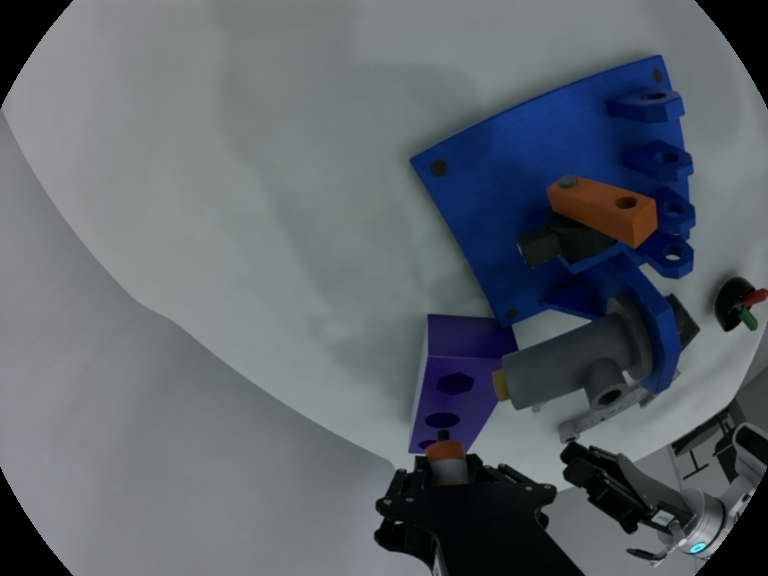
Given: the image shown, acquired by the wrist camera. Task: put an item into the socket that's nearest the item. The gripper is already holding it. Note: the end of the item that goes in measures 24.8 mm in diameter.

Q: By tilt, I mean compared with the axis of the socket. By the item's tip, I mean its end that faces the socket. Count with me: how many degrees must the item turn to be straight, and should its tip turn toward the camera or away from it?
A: 3 degrees, toward the camera.

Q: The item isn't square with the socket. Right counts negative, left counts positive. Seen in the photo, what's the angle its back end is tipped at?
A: -5°

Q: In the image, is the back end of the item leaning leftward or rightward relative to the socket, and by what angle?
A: Rightward, 5°

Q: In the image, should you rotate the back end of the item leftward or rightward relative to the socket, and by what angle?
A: Leftward, 5°
